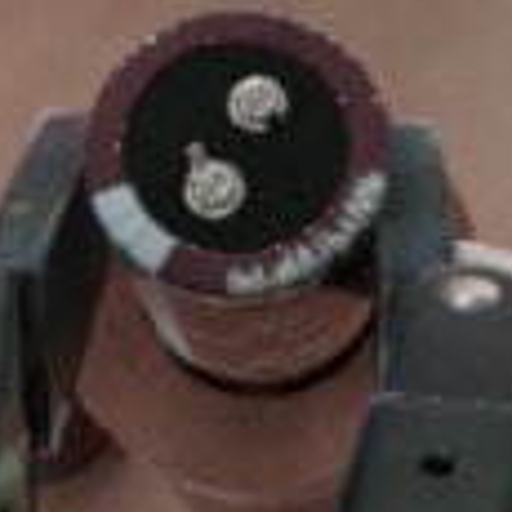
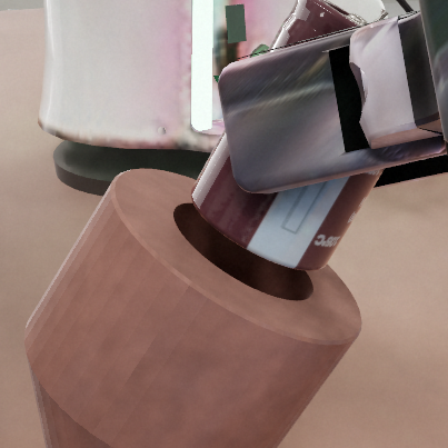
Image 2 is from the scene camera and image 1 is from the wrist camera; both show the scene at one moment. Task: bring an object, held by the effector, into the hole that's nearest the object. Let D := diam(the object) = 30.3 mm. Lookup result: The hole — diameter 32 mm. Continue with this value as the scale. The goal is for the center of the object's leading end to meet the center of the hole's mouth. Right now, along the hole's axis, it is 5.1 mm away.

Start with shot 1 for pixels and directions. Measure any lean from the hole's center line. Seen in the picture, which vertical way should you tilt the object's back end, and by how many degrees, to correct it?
Down, 3°
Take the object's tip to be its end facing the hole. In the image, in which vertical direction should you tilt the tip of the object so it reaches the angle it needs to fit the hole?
Up
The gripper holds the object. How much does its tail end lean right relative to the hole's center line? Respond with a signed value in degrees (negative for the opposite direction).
-1
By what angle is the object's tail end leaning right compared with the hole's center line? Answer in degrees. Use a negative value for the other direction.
-1
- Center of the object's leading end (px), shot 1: [259, 268]
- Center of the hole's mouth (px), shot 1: [261, 277]
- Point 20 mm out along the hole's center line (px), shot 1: [254, 242]
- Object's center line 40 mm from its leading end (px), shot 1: [239, 162]
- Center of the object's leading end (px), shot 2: [258, 230]
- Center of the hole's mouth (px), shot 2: [245, 250]
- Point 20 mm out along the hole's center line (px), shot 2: [299, 170]
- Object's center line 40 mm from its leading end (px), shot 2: [359, 55]
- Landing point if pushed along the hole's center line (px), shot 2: [245, 250]
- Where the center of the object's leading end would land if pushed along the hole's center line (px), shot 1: [261, 276]
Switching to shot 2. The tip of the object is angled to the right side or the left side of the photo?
It is angled to the right side.
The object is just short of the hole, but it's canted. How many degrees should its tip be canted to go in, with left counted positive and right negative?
+3°
